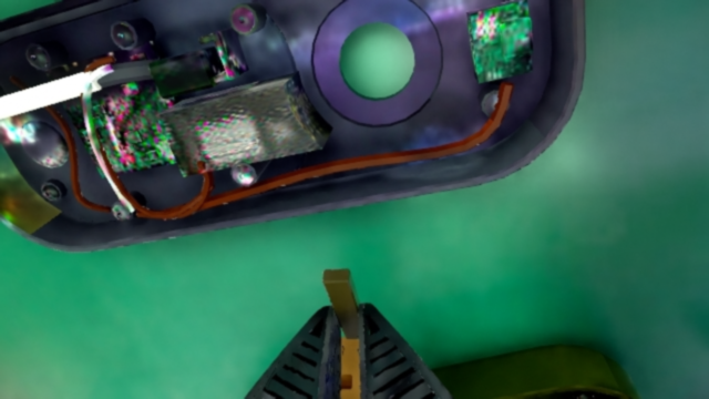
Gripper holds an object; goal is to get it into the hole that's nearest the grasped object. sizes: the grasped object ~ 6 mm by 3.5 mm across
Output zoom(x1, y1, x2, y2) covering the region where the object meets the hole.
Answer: zoom(280, 249, 430, 399)
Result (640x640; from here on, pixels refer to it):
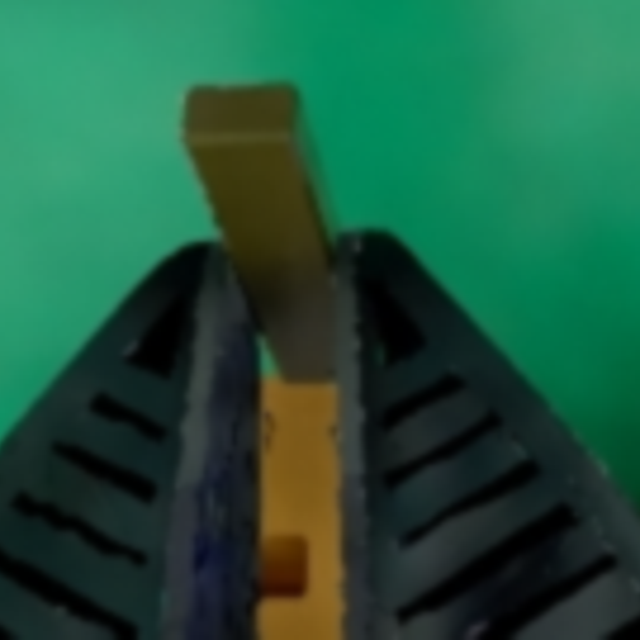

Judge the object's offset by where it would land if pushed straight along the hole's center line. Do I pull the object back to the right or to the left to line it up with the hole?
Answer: left

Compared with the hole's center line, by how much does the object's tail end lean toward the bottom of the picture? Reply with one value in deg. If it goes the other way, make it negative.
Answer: -7.3

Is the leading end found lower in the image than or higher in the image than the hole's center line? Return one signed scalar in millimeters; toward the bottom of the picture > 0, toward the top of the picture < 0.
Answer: -7.5

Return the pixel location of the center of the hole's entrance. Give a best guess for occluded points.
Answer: [260, 566]

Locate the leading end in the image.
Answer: [327, 359]

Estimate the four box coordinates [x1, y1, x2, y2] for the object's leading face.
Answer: [279, 331, 375, 387]

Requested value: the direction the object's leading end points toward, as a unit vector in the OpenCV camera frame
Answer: [0.16, 0.65, 0.74]

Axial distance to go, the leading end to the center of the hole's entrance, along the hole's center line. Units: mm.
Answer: Can't tell exactly from nearly end-on: probably 14 to 29 mm. A look from the side would settle it.

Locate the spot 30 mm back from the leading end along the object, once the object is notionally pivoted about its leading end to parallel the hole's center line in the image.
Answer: [257, 177]

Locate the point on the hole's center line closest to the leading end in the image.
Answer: [204, 486]

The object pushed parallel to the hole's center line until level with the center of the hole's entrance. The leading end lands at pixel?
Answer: [364, 454]
